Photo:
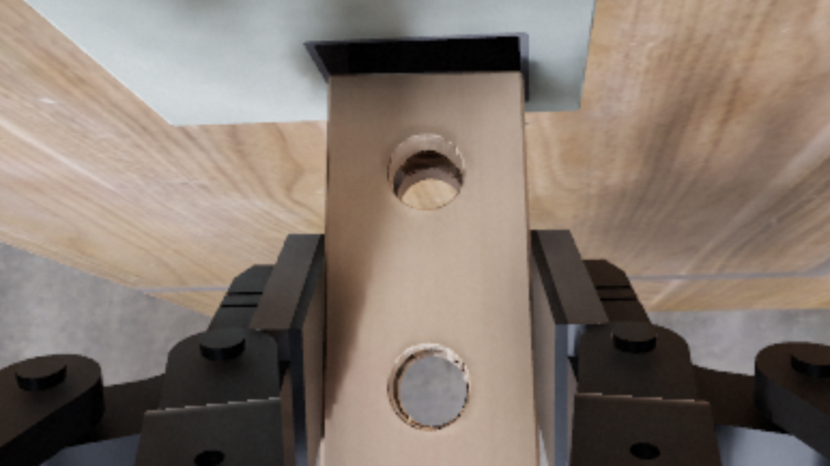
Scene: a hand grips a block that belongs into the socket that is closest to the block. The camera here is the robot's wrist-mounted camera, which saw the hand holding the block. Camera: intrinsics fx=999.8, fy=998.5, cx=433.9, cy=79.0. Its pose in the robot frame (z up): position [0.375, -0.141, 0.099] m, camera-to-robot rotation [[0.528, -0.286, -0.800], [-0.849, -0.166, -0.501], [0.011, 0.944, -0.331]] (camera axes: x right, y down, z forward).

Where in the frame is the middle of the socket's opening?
(425, 74)

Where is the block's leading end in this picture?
(427, 100)

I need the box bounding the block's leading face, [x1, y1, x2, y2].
[327, 69, 523, 126]

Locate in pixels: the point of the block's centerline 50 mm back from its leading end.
(432, 417)

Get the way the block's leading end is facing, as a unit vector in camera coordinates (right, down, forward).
[-0.01, -0.95, 0.32]

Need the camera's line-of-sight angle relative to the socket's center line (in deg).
70°

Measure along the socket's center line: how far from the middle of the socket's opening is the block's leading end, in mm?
2 mm

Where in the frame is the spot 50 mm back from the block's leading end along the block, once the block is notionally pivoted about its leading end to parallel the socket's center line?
(430, 417)

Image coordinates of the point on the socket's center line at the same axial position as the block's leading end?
(425, 87)

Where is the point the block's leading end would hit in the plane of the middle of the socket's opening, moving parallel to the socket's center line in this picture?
(427, 87)

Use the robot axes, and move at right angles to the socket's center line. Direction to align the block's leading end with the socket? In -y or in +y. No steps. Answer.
+y

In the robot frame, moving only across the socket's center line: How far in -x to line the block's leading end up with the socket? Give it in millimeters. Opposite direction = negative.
-5

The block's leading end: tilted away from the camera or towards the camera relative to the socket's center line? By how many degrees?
towards, 1°

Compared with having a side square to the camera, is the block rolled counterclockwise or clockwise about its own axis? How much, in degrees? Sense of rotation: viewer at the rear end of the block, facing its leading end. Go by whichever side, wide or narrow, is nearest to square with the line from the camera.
counterclockwise, 1°

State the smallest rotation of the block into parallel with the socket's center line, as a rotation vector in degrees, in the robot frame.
[-1, 1, 0]

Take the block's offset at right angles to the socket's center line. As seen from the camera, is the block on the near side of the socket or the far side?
far

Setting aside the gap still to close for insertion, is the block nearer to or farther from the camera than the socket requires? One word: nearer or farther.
farther

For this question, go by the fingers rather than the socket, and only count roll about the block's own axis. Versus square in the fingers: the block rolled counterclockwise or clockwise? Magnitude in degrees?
counterclockwise, 1°
